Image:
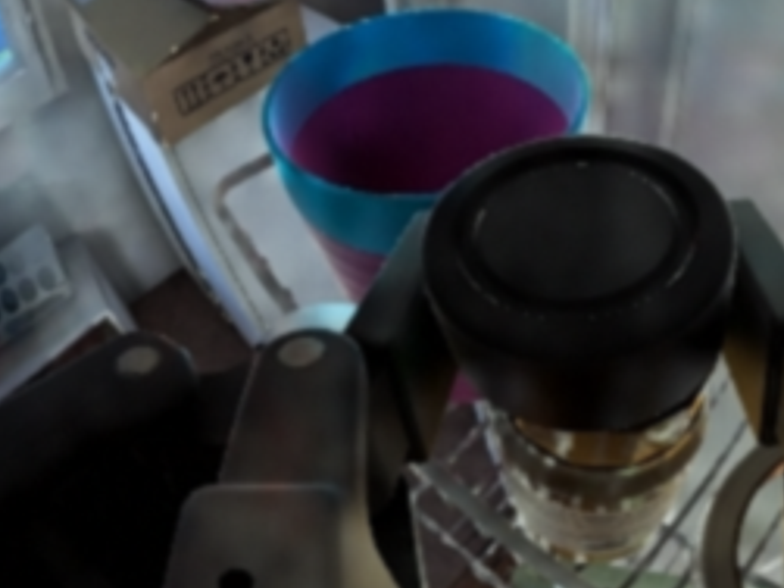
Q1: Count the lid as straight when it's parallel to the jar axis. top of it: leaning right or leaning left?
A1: left
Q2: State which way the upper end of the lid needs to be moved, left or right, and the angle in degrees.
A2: Right, 7 degrees
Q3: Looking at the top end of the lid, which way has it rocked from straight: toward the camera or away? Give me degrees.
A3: Away from the camera, 2°
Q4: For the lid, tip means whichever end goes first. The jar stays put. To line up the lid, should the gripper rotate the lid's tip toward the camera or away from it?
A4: Rotate the tip 2° away from the camera.
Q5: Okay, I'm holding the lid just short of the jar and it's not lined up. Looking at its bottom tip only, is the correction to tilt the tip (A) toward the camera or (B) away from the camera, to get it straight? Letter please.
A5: B
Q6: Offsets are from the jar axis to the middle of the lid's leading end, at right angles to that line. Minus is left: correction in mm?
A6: 3 mm
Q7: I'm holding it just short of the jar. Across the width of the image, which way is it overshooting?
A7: To the left.
